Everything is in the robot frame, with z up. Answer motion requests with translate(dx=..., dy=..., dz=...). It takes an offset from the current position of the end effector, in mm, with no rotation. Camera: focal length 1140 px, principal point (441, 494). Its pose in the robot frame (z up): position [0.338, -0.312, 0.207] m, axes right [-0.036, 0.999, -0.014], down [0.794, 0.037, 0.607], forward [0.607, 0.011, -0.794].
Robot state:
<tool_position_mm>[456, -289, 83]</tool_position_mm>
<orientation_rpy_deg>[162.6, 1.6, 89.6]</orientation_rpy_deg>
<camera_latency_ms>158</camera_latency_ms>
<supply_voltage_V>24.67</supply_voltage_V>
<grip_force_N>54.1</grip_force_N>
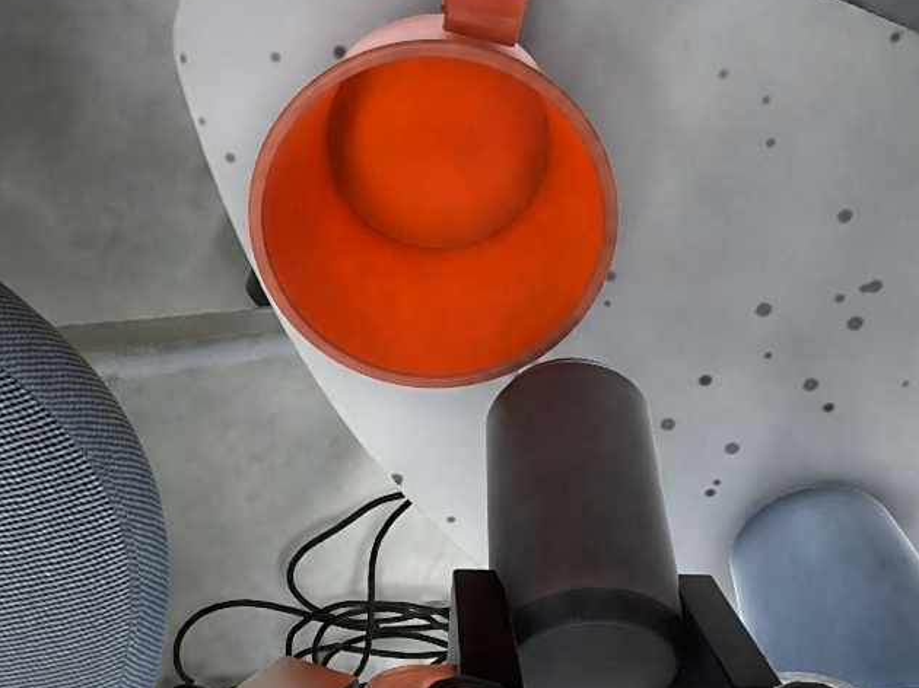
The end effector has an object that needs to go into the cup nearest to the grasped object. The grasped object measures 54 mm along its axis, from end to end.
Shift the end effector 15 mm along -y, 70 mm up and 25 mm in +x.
translate(dx=25, dy=-15, dz=70)

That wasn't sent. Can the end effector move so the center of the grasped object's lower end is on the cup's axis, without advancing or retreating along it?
translate(dx=-30, dy=-24, dz=0)
